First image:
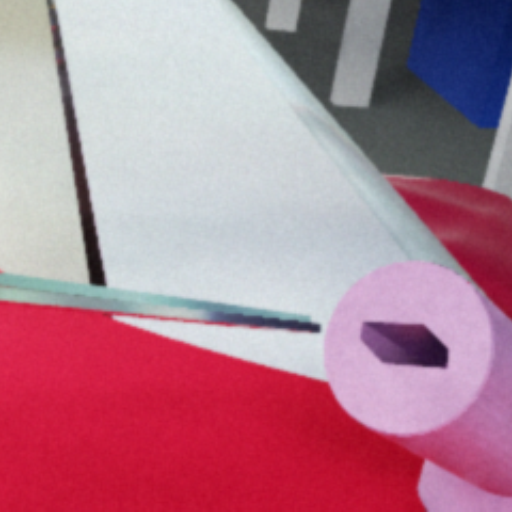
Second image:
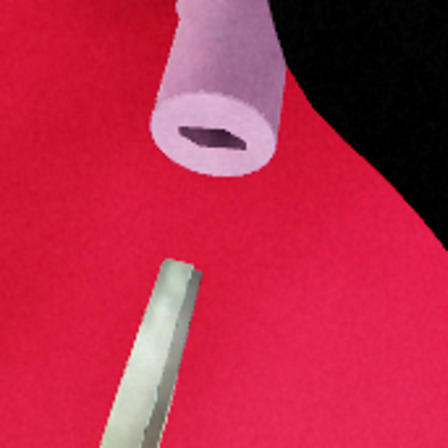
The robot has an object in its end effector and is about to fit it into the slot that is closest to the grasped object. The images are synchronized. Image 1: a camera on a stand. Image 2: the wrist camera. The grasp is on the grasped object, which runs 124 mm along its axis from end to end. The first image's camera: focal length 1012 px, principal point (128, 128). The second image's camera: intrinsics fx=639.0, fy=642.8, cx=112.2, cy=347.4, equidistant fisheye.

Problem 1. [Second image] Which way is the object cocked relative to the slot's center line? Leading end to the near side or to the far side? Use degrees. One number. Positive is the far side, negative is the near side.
-15

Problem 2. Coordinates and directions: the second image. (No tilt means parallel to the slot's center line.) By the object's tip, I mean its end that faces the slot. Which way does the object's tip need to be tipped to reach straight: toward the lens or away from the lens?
Away from the lens, by 15°.

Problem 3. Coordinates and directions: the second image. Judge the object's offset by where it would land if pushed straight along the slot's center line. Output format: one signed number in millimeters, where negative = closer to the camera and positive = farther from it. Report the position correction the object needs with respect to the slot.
-5.0

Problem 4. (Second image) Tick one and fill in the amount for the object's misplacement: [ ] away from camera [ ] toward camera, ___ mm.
Away from camera, 5.0 mm

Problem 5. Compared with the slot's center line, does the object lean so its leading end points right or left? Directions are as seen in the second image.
Right

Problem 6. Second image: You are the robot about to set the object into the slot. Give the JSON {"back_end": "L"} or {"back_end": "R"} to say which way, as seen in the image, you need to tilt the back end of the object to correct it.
{"back_end": "R"}
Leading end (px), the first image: (299, 324)
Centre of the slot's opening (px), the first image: (403, 344)
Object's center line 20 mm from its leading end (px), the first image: (176, 309)
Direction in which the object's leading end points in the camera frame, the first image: [0.72, 0.20, 0.66]
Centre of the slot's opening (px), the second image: (212, 138)
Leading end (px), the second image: (184, 263)
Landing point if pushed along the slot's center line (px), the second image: (208, 154)
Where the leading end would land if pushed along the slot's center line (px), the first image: (388, 380)

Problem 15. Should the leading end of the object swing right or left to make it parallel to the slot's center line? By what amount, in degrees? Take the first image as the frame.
Left, 10 deg

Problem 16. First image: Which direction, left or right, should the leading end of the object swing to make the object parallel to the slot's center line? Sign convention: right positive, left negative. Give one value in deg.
-10
